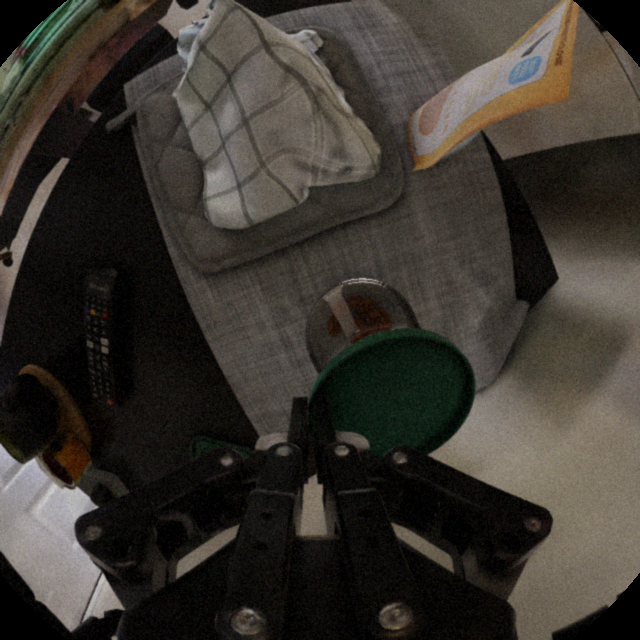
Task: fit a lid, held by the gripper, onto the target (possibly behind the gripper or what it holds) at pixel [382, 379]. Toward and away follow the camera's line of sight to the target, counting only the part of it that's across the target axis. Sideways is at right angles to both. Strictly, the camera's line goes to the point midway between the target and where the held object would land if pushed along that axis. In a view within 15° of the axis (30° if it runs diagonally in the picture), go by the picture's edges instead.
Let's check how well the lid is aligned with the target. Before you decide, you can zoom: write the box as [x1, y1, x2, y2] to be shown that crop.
[300, 260, 580, 540]
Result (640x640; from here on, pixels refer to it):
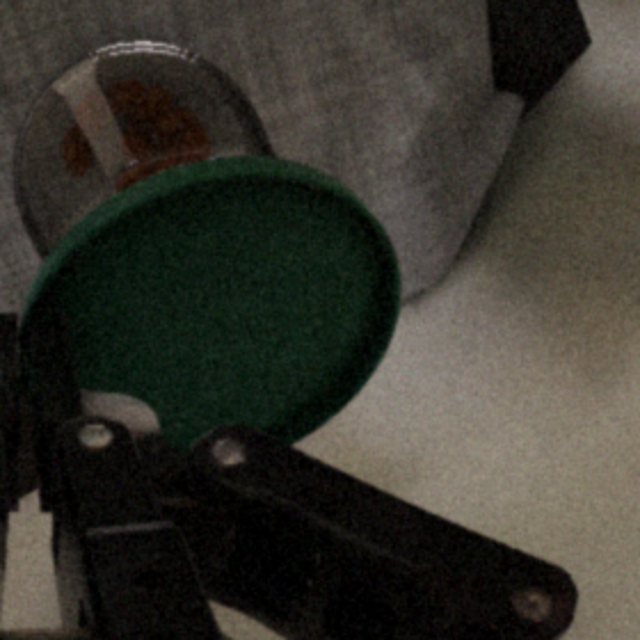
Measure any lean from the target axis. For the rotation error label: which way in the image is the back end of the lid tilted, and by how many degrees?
Left, 2°
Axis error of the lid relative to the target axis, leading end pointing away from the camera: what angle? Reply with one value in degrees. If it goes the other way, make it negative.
-4
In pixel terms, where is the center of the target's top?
[188, 272]
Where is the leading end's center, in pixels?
[214, 330]
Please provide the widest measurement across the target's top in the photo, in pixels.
266 px
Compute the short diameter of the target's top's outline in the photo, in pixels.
221 px
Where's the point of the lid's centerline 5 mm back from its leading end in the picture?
[220, 344]
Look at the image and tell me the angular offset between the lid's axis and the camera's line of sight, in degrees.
44°
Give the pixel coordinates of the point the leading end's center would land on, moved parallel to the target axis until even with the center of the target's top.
[188, 272]
